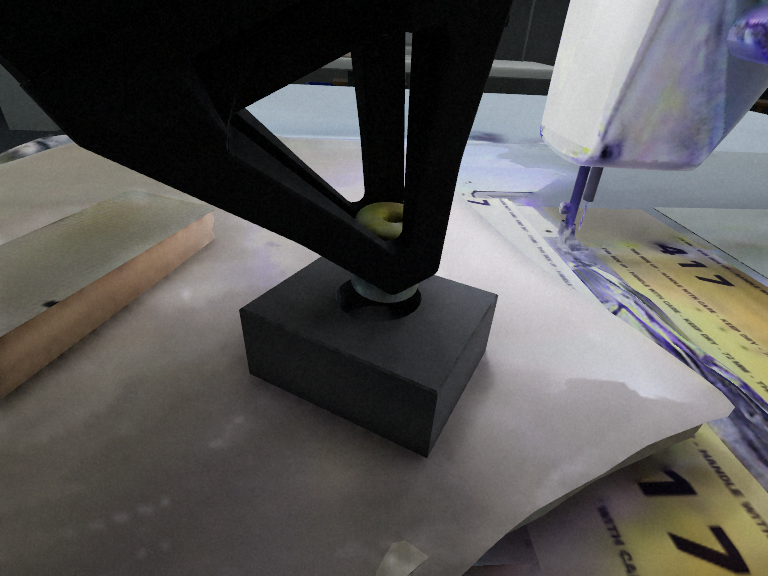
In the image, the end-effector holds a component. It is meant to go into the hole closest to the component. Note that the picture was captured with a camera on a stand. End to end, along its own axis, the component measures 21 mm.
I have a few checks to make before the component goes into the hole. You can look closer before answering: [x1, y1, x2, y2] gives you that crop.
[320, 150, 520, 350]
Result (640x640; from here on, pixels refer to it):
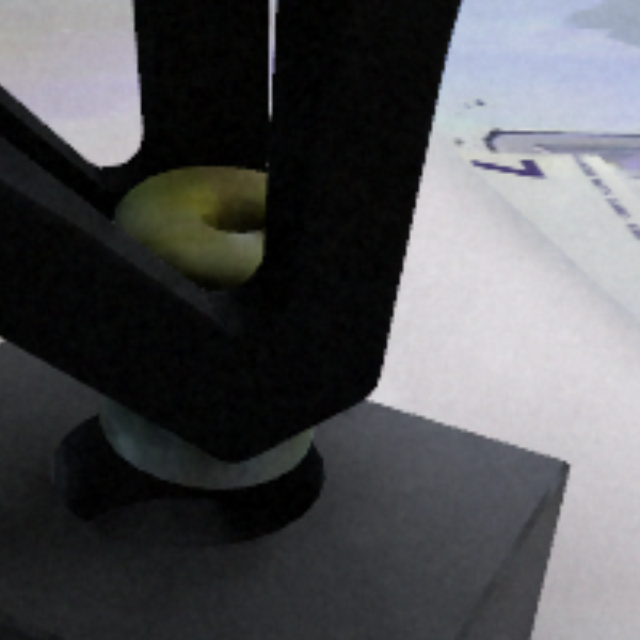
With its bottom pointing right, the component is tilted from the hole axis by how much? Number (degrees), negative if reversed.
-5
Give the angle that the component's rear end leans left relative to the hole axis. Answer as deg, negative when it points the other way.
-5
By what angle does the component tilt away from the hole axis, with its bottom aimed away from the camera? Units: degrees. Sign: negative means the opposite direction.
5
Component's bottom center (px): [207, 420]
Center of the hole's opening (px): [188, 465]
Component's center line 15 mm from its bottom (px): [229, 278]
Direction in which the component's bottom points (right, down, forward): [-0.13, 0.79, 0.59]
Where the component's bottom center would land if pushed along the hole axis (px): [204, 470]
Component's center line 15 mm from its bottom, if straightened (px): [215, 270]
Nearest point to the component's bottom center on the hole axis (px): [190, 415]
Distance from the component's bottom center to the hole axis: 1.6 mm
